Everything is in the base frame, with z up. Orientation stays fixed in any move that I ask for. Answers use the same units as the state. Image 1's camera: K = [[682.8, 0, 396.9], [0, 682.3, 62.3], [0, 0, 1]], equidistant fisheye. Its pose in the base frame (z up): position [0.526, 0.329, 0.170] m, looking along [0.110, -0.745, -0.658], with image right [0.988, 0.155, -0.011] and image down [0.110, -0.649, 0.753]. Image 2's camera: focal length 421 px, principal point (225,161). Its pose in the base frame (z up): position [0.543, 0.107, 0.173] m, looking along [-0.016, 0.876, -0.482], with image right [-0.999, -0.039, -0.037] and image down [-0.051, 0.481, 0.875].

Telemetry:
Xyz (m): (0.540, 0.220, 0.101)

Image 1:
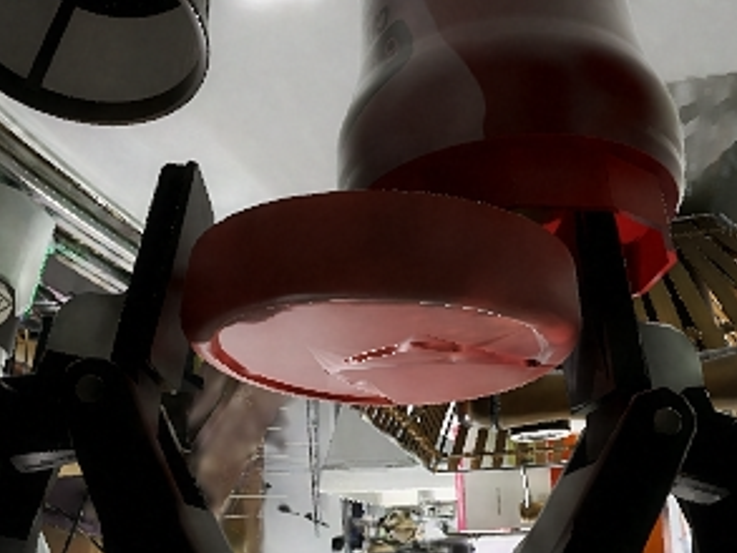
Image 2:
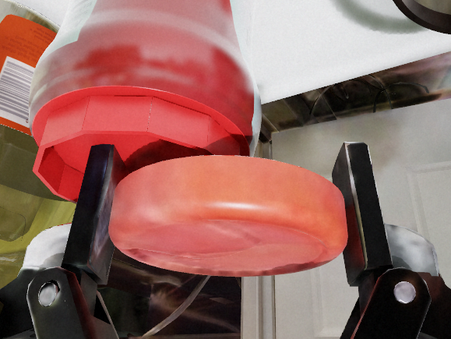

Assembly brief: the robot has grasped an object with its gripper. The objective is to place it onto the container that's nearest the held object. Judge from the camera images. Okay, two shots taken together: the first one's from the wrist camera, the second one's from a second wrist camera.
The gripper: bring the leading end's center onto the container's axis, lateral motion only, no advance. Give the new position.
(0.566, 0.217, 0.101)
